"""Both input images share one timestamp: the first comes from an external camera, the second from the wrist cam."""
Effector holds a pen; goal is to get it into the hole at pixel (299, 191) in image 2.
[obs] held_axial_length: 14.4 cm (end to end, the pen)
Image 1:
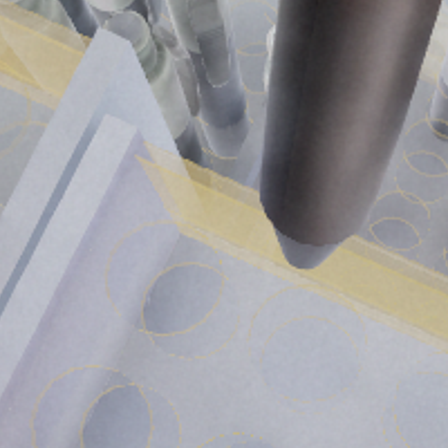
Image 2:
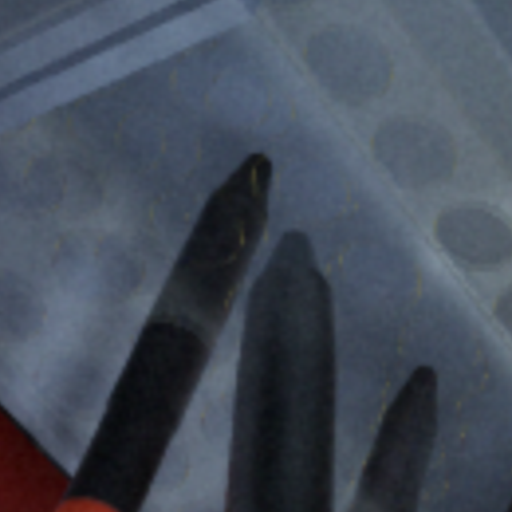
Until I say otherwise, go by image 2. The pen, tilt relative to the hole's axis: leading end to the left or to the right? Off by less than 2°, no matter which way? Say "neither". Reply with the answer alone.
left
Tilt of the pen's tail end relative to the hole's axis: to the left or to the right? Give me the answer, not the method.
right
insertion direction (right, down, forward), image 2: [0.17, -0.65, 0.74]
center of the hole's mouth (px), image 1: (307, 341)
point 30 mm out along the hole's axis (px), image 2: (241, 352)
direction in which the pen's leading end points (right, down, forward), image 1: [-0.10, 0.45, 0.89]
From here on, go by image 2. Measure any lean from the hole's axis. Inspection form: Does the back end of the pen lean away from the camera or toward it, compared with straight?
The back end leans 11° toward the camera.
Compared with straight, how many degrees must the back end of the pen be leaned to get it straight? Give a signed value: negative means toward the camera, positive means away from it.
+11°
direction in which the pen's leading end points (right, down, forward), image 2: [-0.04, -0.55, 0.84]
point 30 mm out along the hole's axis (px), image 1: (306, 298)
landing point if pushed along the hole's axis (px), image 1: (304, 282)
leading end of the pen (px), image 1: (303, 255)
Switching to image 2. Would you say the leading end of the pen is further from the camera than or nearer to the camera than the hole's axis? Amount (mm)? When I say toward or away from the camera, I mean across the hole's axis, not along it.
nearer, 6 mm
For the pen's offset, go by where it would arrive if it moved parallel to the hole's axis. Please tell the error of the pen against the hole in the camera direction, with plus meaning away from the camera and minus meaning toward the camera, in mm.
-6 mm
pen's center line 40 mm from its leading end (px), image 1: (355, 18)
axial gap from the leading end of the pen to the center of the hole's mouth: 15 mm
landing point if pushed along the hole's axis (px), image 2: (321, 159)
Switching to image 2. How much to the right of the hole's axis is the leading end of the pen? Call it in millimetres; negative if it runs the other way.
1
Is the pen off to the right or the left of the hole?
It's off to the right.
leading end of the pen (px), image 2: (294, 238)
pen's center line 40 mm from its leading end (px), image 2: (282, 450)
